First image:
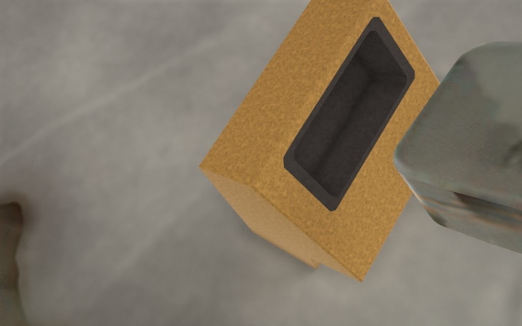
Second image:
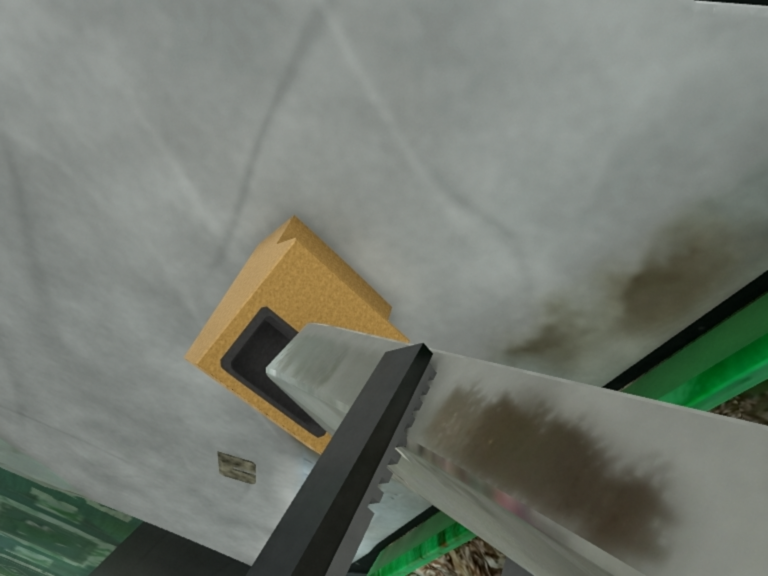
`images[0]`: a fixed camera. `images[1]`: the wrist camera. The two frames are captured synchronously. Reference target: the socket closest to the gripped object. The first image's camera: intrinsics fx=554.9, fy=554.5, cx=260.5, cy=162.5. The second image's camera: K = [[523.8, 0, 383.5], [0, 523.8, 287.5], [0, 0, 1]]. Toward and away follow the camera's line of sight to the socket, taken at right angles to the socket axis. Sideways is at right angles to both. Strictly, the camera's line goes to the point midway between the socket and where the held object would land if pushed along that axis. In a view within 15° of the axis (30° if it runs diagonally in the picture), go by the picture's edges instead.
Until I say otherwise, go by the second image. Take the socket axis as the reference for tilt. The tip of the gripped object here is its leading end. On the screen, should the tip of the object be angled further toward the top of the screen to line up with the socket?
No
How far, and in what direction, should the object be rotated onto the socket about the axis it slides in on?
6 degrees counterclockwise
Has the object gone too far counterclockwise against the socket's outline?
No
